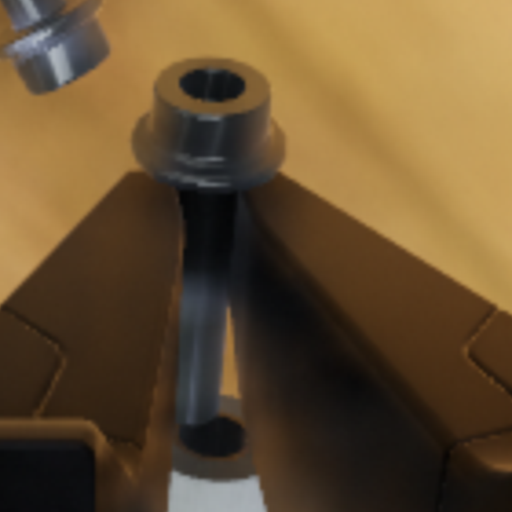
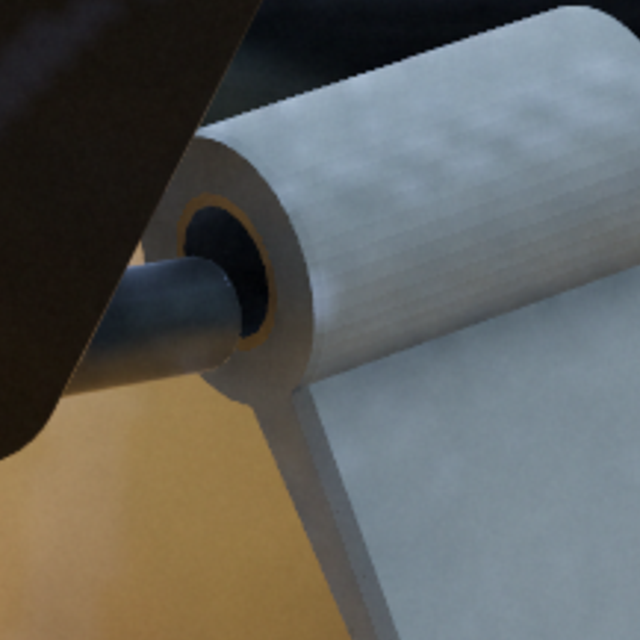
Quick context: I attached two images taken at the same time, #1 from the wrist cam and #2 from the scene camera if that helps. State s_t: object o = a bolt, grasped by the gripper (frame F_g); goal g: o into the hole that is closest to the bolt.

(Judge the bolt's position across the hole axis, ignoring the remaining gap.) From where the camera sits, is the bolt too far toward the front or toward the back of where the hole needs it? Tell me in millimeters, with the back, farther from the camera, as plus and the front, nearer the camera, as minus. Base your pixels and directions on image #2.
-1.8 mm

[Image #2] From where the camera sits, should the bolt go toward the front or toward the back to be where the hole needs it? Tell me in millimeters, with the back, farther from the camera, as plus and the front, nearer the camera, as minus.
+1.8 mm

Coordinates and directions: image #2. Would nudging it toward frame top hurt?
No

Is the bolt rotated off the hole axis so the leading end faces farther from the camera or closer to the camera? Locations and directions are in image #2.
Farther

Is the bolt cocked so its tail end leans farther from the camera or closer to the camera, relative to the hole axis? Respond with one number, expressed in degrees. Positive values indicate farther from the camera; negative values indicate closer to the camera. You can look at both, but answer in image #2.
-6

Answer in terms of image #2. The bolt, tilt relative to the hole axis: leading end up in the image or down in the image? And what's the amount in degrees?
Down, 7°
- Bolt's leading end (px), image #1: (190, 406)
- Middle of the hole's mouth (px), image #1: (212, 435)
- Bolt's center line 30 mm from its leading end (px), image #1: (208, 150)
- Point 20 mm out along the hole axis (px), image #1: (228, 256)
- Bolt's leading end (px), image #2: (207, 312)
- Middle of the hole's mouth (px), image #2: (226, 271)
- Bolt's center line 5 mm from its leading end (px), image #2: (130, 325)
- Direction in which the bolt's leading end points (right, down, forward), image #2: [0.77, -0.14, 0.63]
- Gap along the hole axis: 3.1 mm
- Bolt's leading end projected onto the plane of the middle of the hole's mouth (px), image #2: (256, 295)
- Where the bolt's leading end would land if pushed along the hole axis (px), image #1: (188, 431)
